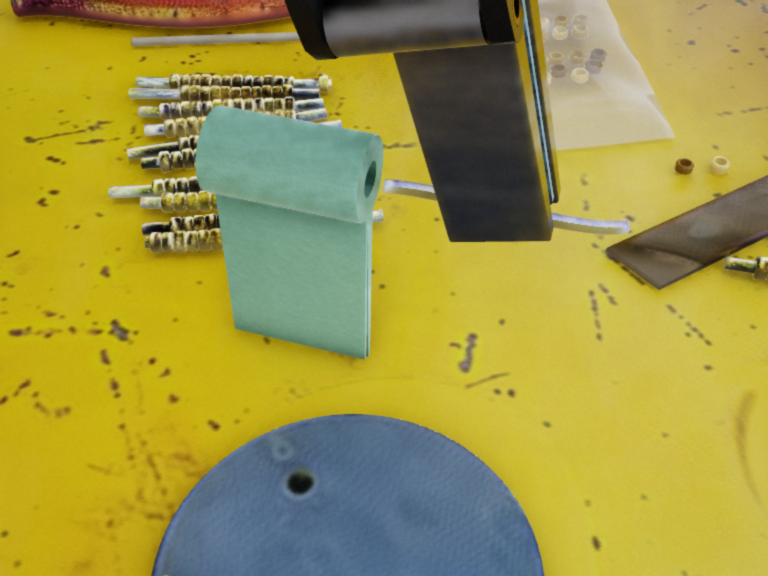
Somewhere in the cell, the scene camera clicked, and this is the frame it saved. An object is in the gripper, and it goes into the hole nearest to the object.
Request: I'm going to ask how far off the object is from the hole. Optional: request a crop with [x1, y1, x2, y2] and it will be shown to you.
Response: [340, 130, 440, 230]
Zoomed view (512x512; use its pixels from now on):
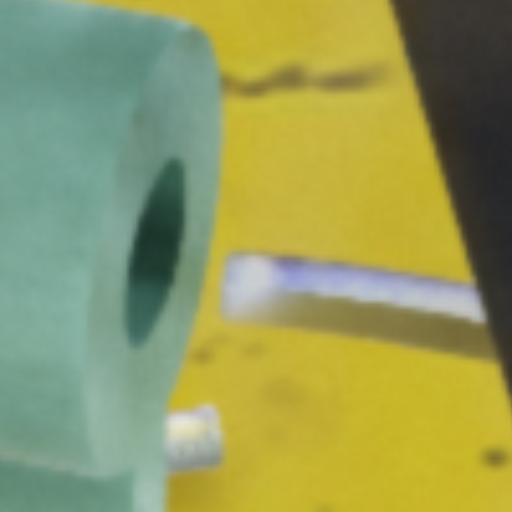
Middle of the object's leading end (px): [218, 282]
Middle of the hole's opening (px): [155, 253]
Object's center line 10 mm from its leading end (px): [432, 324]
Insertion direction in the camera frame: [-0.96, -0.21, 0.21]
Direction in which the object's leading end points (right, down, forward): [-0.98, -0.20, 0.09]
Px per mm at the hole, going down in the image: 22.0
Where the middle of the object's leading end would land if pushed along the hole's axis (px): [159, 271]
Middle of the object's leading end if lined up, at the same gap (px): [214, 264]
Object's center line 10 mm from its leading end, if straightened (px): [428, 323]
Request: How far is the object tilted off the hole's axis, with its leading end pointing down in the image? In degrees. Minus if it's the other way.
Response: 0.0
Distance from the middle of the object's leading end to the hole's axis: 1.5 mm
